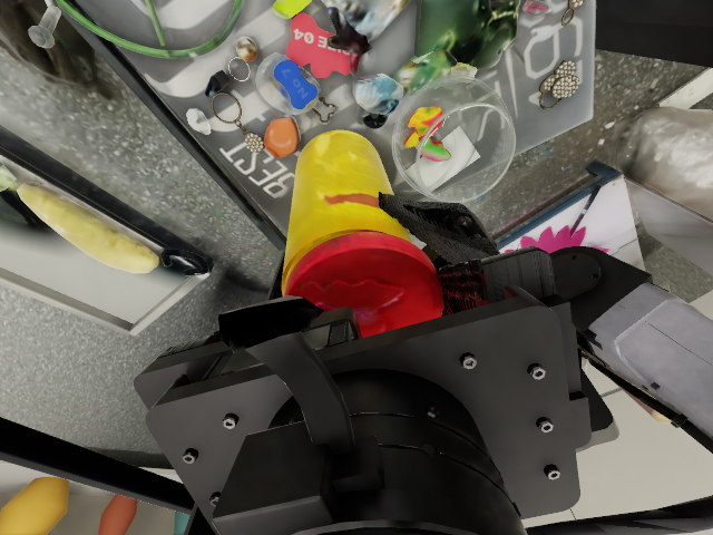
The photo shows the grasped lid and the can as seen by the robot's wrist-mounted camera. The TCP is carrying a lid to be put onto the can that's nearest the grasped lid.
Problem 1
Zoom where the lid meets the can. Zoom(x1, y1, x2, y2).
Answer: zoom(240, 140, 500, 400)
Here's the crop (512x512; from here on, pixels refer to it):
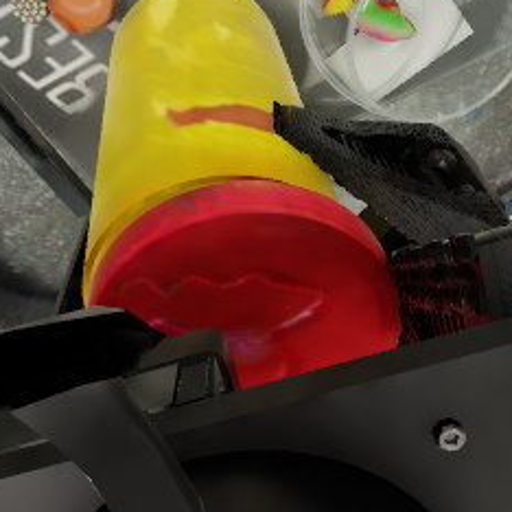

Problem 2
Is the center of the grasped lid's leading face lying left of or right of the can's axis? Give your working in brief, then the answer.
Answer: Leading end at (242,314), can at (223,292)
Gap along the axis ≈ 8.6 mm
Pushed straight on, it lands at (238,293)
Its miss has a component of 14.4 px right
Scale that way ≈ 3.33 px/mm
Offset = 14.4 / 3.33 = 4.3 mm
Answer: Right

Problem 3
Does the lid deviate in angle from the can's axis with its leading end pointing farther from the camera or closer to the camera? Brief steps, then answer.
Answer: Leading end at (242,314)
10 mm back along its center line: (245,338)
If it were straight, that would be at (246,340)
The difference has a component of 2.3 px closer to the camera
At about 2.37 px/mm, that's 2.3 / 2.37 = 1.0 mm
Its rear end leans asin(1.0 / 10) = 6° that way, so its leading end points farther from the camera
Answer: Farther
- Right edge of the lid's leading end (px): (391,291)
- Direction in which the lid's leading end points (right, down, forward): [-0.09, -0.57, 0.81]
